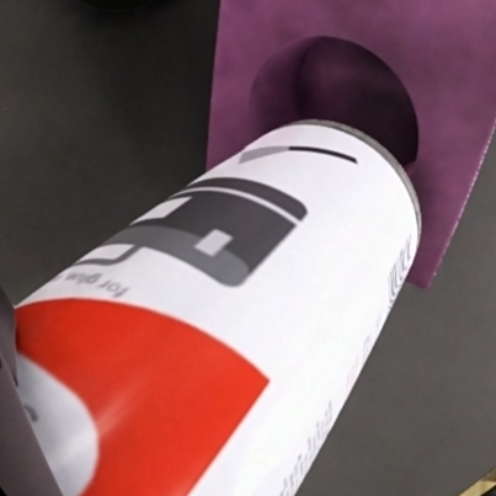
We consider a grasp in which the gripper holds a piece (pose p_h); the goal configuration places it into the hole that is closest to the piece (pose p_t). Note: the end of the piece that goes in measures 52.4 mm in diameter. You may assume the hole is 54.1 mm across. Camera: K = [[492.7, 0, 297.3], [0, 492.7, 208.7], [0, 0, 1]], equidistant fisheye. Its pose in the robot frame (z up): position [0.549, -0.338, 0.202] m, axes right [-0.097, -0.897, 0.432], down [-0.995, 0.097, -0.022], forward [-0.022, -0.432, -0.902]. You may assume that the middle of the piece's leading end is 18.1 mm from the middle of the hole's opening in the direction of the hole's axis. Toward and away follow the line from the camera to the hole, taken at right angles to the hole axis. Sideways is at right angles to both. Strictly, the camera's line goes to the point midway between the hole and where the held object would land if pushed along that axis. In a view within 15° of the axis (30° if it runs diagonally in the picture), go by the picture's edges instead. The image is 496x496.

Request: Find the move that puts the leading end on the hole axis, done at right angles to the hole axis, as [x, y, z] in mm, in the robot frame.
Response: [16.8, 7.1, 1.6]

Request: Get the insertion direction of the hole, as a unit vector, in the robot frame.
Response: [0.38, -0.79, -0.47]

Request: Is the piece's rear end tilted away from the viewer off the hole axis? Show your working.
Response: Leading end at [325, 213]
50 mm back along its center line: [225, 327]
If it were straight, that would be at [215, 330]
The difference has a component of 9.0 px toward the viewer
At about 2.86 px/mm, that's 9.0 / 2.86 = 3.1 mm
Its rear end leans asin(3.1 / 50) = 4° that way, so its leading end points away from the viewer
Answer: no

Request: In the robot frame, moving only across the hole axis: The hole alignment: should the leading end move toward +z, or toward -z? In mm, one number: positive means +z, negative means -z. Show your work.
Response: Move toward the bottom of the picture ≈ -16.8 mm, along [-0.80, -0.54, 0.26]
Move away from the viewer ≈ -7.1 mm, along [-0.46, 0.28, -0.84]
z: -16.8 × 0.26 + -7.1 × -0.84 = 1.6 mm
Answer: 1.6

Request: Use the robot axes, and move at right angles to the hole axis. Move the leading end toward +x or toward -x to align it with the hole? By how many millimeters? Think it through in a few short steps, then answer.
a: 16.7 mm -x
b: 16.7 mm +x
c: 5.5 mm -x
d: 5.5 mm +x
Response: Move toward the bottom of the picture ≈ -16.8 mm, along [-0.80, -0.54, 0.26]
Move away from the viewer ≈ -7.1 mm, along [-0.46, 0.28, -0.84]
x: -16.8 × -0.8 + -7.1 × -0.46 = 16.7 mm
Answer: b

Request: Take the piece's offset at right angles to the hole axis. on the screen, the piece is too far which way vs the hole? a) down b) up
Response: a

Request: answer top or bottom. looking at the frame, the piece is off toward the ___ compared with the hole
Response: bottom
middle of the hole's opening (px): [327, 129]
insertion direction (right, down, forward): [0.47, -0.45, 0.76]
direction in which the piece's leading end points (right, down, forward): [0.42, -0.43, 0.80]
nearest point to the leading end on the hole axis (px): [298, 151]
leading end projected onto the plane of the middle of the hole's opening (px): [351, 185]
